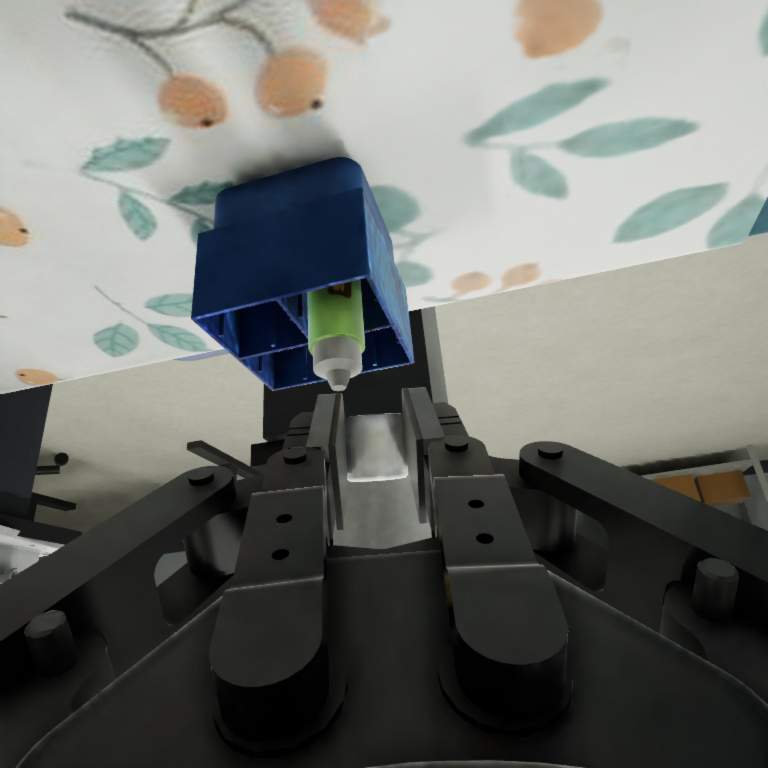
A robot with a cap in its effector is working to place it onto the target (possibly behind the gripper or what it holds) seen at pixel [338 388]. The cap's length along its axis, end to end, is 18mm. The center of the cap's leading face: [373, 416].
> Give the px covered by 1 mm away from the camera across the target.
1.4

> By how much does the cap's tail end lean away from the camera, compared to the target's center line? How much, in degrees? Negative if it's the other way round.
+18

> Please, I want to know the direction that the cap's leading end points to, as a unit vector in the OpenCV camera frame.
[-0.07, -0.99, 0.12]

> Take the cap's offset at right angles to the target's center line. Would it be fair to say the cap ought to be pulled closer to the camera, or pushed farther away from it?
pushed

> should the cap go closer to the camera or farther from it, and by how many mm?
farther from the camera, 2 mm

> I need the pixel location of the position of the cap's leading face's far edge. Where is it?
[372, 417]

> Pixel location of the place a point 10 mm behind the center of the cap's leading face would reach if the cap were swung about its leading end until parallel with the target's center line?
[375, 448]

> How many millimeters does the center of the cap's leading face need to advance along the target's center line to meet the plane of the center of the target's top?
11 mm

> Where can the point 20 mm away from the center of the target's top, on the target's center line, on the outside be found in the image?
[341, 450]

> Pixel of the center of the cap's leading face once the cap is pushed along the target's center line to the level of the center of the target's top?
[370, 382]

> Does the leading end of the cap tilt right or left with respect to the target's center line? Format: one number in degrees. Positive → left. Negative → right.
0

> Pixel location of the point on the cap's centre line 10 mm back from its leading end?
[375, 450]
